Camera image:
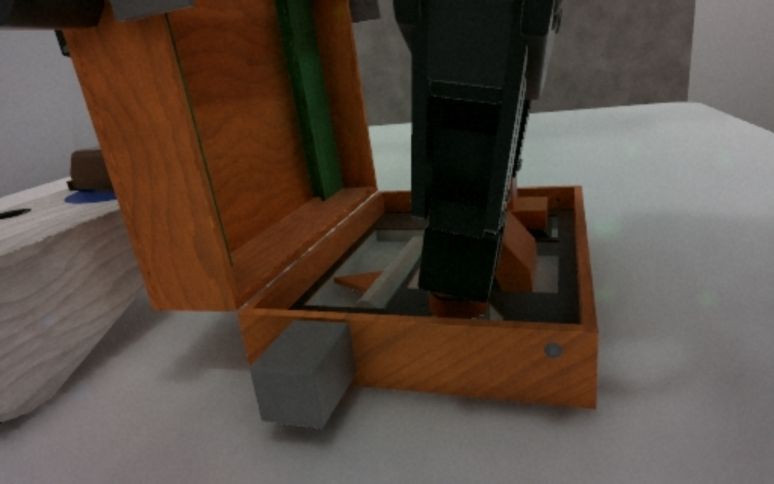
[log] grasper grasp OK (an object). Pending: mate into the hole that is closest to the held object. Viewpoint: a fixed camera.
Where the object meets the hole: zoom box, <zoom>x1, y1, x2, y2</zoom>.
<zoom>380, 250, 550, 420</zoom>
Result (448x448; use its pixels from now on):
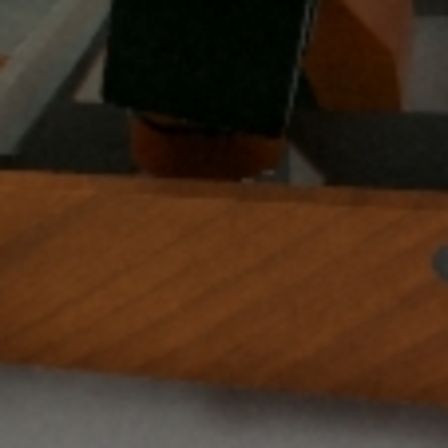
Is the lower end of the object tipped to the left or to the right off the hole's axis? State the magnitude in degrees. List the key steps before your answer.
Lower end at [210, 155]
10 mm back along its center line: [203, 68]
If it were straight, that would be at [203, 68]
The difference has a component of 0.6 px to the left
At about 9.86 px/mm, that's 0.6 / 9.86 = 0.1 mm
Its rear end leans asin(0.1 / 10) = 1° that way, so its lower end points to the right
Answer: right, 1 degree
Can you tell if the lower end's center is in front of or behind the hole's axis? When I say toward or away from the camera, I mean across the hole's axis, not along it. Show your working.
Lower end at [210, 155], hole at [226, 174]
Gap along the axis ≈ 1.0 mm
Pushed straight in, it lands at [210, 164]
Its miss has a component of 10.5 px away from the viewer
Scale that way ≈ 4.6 px/mm
Offset = 10.5 / 4.6 = 2.3 mm
Answer: behind
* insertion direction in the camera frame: [0.11, 0.93, 0.34]
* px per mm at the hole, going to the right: 9.8
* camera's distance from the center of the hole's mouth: 14.5 cm
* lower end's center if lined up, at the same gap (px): [226, 165]
